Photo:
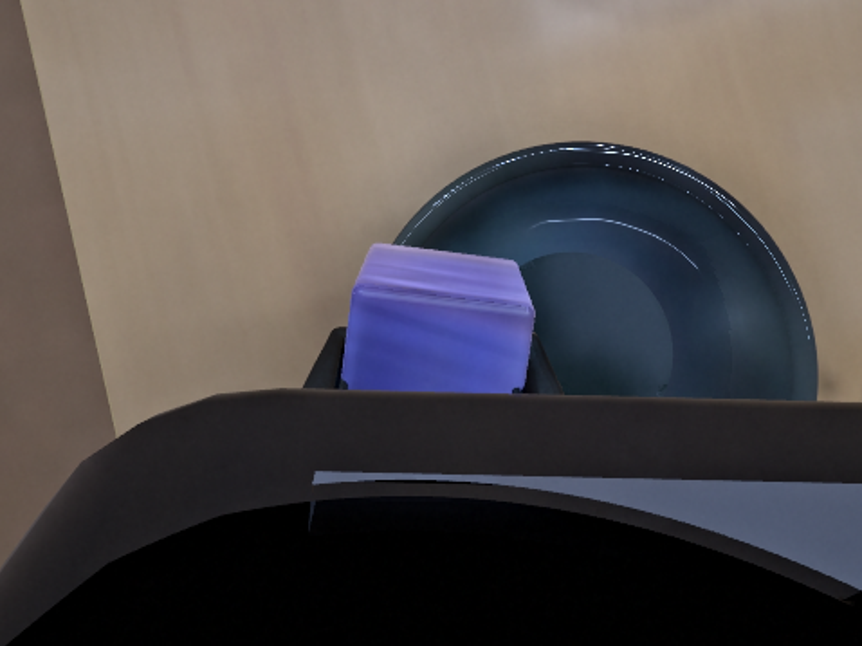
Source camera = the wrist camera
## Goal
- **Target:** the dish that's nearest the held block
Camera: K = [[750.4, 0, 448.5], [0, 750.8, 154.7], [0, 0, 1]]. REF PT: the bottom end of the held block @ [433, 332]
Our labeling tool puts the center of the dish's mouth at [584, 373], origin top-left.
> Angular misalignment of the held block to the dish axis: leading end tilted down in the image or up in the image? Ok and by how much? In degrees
8 degrees up
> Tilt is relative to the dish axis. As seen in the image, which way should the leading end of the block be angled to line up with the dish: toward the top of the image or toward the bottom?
bottom
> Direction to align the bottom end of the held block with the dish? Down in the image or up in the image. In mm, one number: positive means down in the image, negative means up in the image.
10.6
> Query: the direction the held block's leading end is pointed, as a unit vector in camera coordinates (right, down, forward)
[-0.01, -0.11, 0.99]
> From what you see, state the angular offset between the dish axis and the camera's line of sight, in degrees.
17
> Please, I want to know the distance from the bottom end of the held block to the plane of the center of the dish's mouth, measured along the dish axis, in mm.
12.3
